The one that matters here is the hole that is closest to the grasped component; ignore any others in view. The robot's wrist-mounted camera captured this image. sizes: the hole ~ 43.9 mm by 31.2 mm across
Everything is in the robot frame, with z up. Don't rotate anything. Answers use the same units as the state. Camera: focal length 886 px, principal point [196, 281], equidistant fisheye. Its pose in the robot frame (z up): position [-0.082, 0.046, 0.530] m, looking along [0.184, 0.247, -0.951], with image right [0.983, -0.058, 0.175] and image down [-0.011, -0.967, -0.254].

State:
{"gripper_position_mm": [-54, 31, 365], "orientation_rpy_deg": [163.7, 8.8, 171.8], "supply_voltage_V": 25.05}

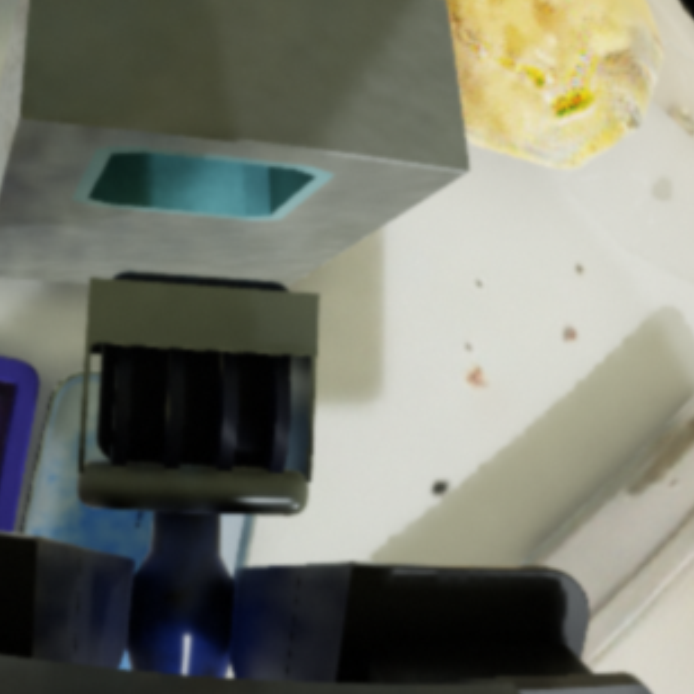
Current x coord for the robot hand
-54
